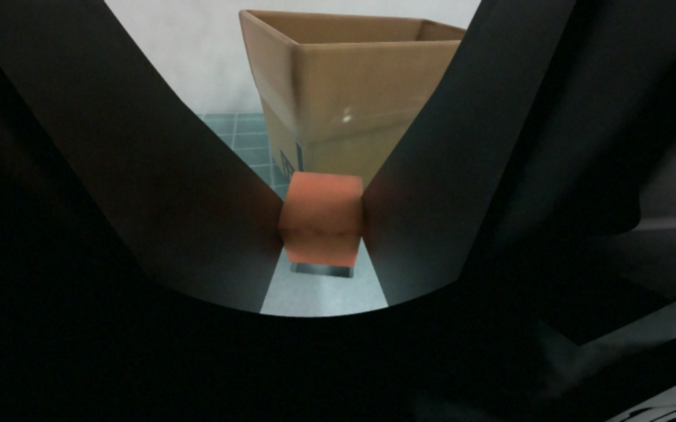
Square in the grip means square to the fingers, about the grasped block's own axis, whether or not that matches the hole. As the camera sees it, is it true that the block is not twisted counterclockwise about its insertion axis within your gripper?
Yes
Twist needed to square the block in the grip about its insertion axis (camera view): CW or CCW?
CCW
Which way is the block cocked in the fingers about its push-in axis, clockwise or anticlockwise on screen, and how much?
clockwise, 8.4°
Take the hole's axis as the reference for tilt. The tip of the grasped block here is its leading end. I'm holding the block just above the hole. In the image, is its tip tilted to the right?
Yes
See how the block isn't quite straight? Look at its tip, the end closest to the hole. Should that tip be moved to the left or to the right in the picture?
Left
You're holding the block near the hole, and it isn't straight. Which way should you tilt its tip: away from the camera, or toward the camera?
toward
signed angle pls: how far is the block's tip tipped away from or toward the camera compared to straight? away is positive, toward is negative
+3.4°
